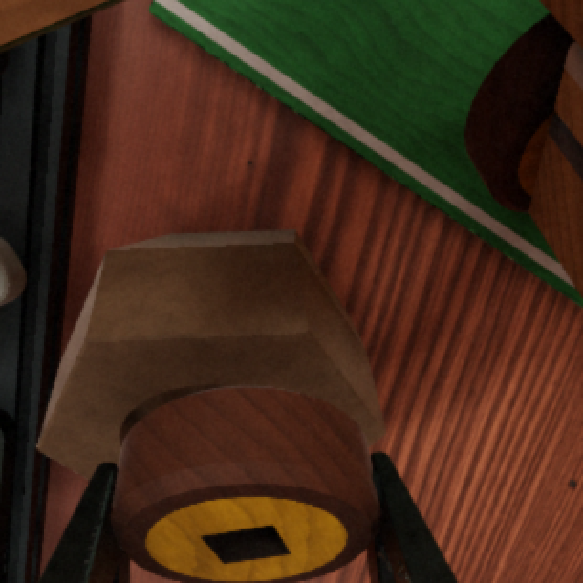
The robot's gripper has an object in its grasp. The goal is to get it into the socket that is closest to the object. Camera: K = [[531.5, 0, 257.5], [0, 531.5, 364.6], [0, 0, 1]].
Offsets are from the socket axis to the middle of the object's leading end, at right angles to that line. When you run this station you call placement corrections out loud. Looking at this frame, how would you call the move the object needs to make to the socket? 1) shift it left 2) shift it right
1
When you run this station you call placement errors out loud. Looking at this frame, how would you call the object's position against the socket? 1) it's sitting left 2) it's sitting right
2
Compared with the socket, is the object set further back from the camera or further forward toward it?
Further forward
